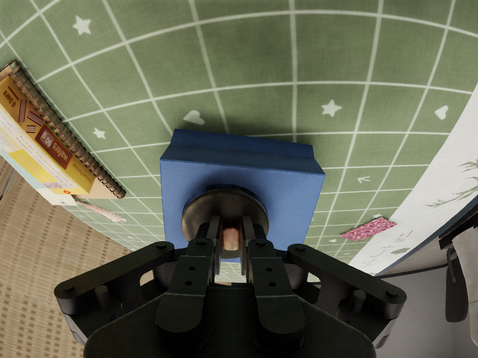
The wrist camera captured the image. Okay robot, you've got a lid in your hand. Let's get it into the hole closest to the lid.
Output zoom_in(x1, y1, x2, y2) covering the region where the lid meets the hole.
zoom_in(160, 130, 320, 290)
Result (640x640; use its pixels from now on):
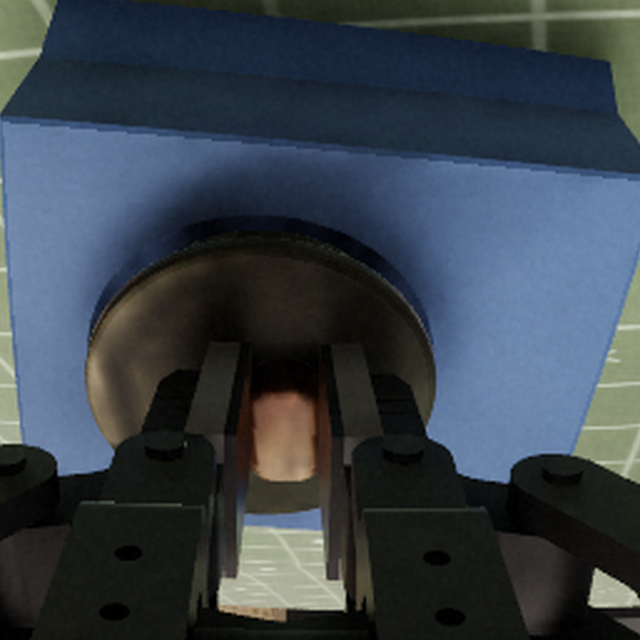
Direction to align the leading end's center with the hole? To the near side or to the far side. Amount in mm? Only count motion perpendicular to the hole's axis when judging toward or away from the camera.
4.7 mm to the far side
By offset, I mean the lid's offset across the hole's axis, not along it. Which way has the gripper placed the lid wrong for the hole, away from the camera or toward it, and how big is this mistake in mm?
Toward the camera, 4.7 mm.
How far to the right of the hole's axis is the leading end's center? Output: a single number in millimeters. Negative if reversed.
0.2
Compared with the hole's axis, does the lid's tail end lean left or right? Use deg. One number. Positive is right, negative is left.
0
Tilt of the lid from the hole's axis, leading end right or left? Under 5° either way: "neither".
neither
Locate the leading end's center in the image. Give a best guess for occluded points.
(262, 346)
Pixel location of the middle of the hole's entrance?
(259, 366)
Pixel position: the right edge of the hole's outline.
(432, 373)
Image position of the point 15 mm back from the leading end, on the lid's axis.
(259, 401)
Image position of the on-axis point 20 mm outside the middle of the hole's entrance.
(256, 440)
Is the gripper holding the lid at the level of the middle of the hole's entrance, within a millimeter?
Yes
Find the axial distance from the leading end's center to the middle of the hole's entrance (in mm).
0.3
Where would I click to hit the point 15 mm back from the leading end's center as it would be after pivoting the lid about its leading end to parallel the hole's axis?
(259, 400)
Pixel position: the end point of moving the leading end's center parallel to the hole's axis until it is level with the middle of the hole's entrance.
(262, 345)
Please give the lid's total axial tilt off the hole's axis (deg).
0
